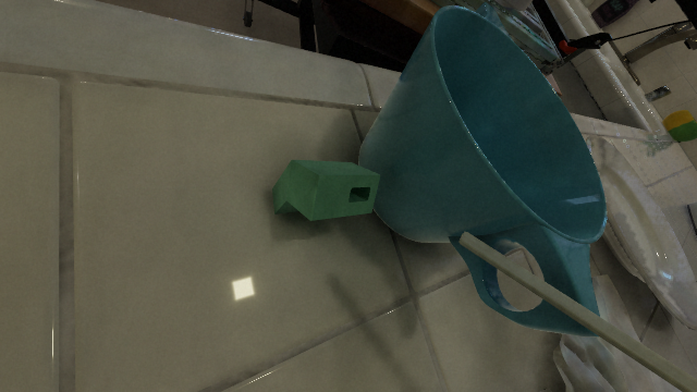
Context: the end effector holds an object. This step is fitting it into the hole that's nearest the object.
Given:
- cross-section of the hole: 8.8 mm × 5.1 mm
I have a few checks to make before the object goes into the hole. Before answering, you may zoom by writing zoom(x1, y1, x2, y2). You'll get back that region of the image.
zoom(307, 2, 697, 392)
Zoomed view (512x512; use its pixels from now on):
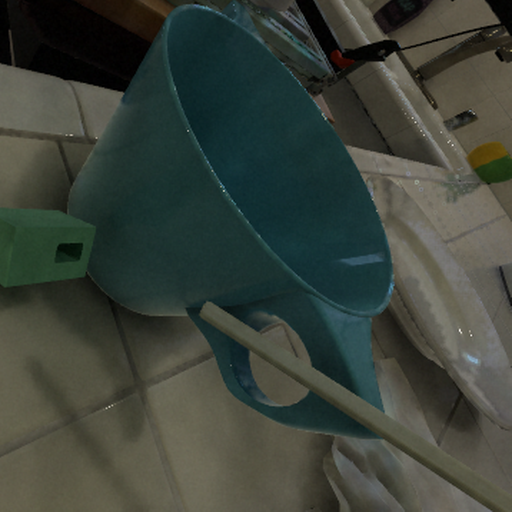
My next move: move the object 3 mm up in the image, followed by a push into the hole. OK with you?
Not yet. That move goes the wrong way. Swing the object's rear end 7 degrees up in the image and 26 degrees towards the camera, pivoting on its leading end. Turn it 9 degrees clockwise, as seen from its rear end. Shift the object 3 mm down in the image. Then push it straight in.
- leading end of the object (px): [202, 307]
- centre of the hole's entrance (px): [69, 252]
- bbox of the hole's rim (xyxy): [53, 242, 84, 263]
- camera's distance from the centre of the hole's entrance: 8.3 cm
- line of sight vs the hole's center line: 47 degrees
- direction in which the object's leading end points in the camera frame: [-0.77, -0.55, 0.32]
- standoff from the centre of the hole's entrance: 35 mm
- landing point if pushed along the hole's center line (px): [75, 243]
